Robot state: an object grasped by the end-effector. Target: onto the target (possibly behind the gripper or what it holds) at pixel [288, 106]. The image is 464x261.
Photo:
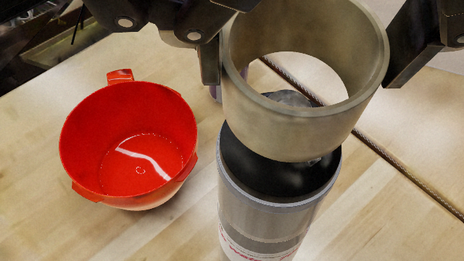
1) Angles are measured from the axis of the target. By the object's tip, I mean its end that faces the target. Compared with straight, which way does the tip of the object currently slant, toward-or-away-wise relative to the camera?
Away from the camera
